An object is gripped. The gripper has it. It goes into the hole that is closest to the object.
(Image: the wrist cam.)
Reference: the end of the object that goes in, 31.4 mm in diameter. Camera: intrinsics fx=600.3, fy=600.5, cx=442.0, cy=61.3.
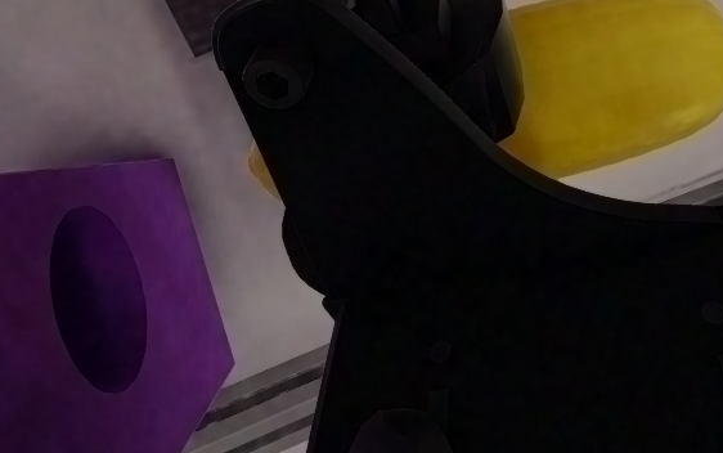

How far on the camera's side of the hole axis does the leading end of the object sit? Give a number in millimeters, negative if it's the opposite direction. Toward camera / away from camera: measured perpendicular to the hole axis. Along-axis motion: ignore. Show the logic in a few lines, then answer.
Leading end at [250, 165], hole at [104, 294]
Gap along the axis ≈ 31.3 mm
Pushed straight in, it lands at [92, 219]
Its miss has a component of 8.1 px farther from the camera
Scale that way ≈ 2.53 px/mm
Offset = 8.1 / 2.53 = 3.2 mm
Answer: -3.2
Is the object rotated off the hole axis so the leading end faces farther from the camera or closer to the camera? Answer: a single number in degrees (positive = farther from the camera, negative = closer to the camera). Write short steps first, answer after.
If it were straight, the object would be seen about 79° from end-on
It's seen about 62° from end-on
Its back end leans 79 - 62 = 17° closer to the camera, so its leading end points farther from the camera
Answer: 17
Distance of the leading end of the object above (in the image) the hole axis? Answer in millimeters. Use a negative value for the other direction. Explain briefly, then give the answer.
Leading end at [250, 165], hole at [104, 294]
Gap along the axis ≈ 31.3 mm
Pushed straight in, it lands at [92, 219]
Its miss has a component of 75.2 px up in the image
Scale that way ≈ 5.28 px/mm
Offset = 75.2 / 5.28 = 14.2 mm
Answer: 14.2
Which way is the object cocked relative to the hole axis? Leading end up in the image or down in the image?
up
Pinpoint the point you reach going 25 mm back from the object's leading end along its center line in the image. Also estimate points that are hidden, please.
[365, 135]
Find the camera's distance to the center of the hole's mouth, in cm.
13.6 cm
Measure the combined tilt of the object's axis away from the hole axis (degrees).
18
